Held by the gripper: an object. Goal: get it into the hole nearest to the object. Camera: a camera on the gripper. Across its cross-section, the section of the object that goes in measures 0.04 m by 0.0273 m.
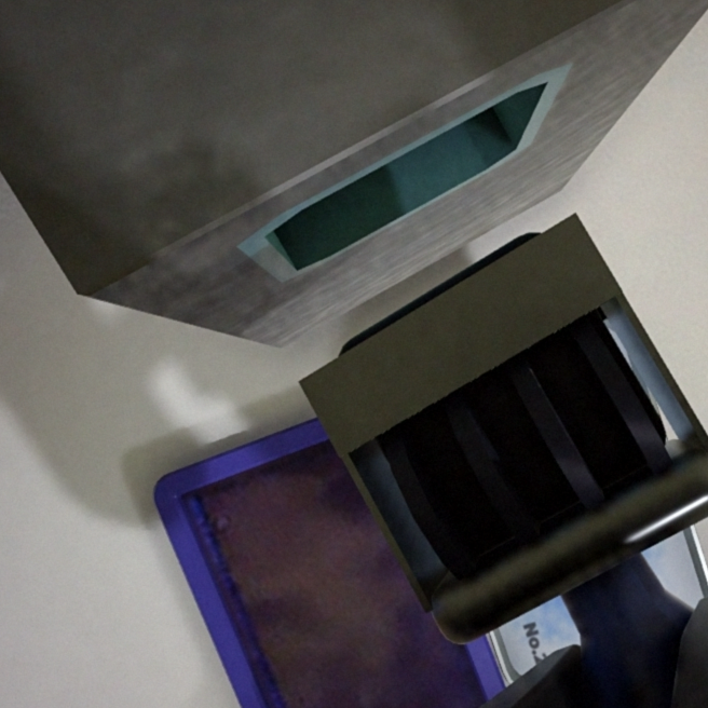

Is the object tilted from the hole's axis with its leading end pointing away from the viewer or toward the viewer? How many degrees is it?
9° away

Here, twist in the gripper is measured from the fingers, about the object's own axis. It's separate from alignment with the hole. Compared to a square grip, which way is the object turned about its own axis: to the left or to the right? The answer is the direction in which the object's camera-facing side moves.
right

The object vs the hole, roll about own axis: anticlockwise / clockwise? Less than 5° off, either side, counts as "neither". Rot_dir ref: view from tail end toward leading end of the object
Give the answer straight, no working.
anticlockwise

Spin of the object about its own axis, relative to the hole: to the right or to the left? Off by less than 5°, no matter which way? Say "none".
left

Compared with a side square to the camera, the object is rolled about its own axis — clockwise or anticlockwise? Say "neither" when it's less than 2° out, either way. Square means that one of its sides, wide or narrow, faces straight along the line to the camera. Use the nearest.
anticlockwise

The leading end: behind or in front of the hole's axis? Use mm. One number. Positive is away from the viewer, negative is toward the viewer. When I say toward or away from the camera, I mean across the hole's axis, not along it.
-10.8

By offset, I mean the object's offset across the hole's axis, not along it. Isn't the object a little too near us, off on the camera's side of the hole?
Yes
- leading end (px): (440,293)
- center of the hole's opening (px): (408,186)
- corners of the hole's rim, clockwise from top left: (259,232), (552,73), (513,154), (299,273)
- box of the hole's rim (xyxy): [259, 73, 552, 273]
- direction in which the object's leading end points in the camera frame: [-0.49, -0.87, 0.08]
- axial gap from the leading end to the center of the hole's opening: 17.4 mm
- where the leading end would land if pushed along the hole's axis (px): (376,182)
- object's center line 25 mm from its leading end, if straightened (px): (528,446)
